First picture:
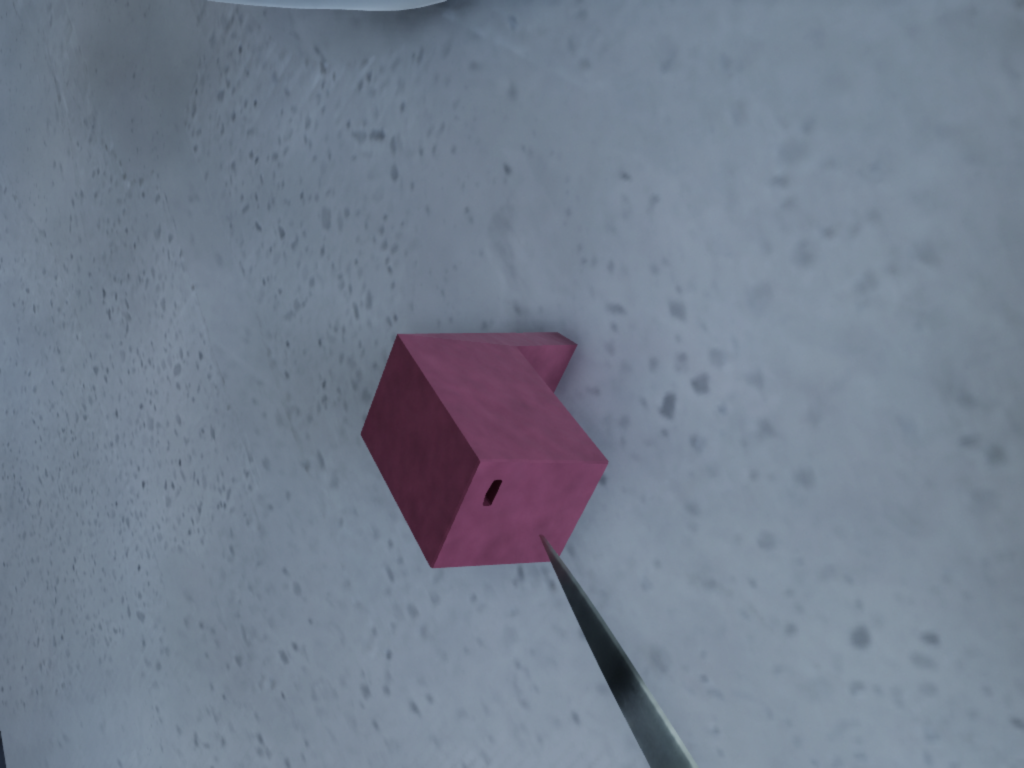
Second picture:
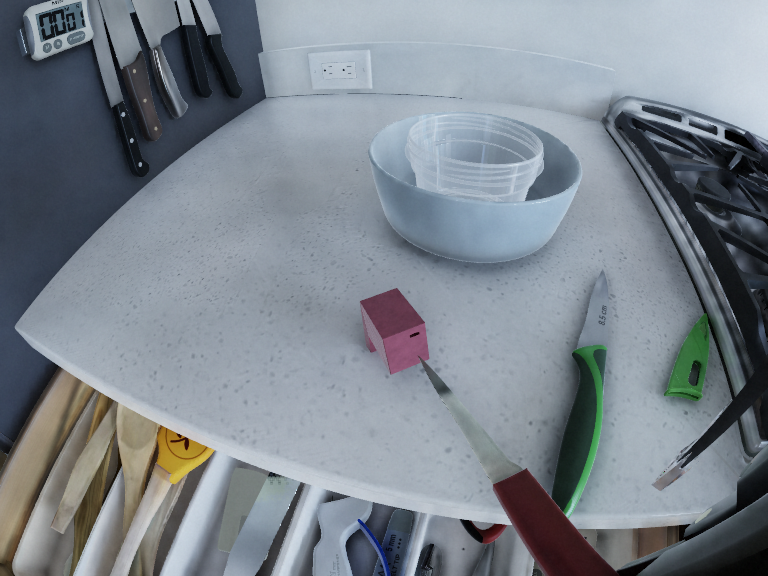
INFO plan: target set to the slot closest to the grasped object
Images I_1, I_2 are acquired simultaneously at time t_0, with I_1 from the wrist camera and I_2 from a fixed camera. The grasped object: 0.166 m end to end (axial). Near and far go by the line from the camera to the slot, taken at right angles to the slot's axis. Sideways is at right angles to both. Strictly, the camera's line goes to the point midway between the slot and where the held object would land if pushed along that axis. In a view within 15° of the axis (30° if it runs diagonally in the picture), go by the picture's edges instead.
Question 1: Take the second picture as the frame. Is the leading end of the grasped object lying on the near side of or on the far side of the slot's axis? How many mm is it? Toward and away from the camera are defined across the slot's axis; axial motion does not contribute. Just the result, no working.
Far side, 5.5 mm
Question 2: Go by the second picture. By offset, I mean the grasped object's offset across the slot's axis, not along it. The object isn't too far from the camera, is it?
Yes, it is.
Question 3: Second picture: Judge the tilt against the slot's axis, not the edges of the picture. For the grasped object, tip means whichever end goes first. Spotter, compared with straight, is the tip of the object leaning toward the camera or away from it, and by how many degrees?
Away from the camera, 4.6°
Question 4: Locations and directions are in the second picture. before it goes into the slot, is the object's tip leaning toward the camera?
no
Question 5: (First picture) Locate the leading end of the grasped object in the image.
(541, 534)
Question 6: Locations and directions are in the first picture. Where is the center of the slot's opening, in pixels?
(491, 493)
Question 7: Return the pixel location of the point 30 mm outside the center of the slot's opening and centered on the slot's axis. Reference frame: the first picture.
(585, 639)
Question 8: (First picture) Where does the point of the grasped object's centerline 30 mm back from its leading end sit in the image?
(628, 692)
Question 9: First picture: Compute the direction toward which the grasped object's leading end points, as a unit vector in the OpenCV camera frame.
[-0.36, -0.58, 0.73]
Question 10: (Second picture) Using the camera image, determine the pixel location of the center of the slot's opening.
(414, 334)
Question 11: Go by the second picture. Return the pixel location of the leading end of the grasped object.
(417, 354)
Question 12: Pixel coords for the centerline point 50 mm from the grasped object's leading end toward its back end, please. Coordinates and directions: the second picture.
(468, 425)
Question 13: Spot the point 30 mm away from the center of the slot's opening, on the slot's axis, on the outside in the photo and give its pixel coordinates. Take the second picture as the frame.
(443, 373)
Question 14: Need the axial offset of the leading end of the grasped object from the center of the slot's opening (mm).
7.1 mm
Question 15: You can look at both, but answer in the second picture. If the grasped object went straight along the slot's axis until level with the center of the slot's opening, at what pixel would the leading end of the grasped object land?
(411, 346)
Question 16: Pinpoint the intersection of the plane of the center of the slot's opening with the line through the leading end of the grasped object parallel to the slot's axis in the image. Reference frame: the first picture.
(521, 504)
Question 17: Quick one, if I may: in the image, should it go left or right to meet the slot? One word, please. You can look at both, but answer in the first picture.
left
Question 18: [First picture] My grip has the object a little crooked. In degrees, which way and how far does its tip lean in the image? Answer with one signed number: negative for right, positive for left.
-3.8°
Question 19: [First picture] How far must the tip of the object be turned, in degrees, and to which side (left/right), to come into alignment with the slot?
3.8 degrees, left
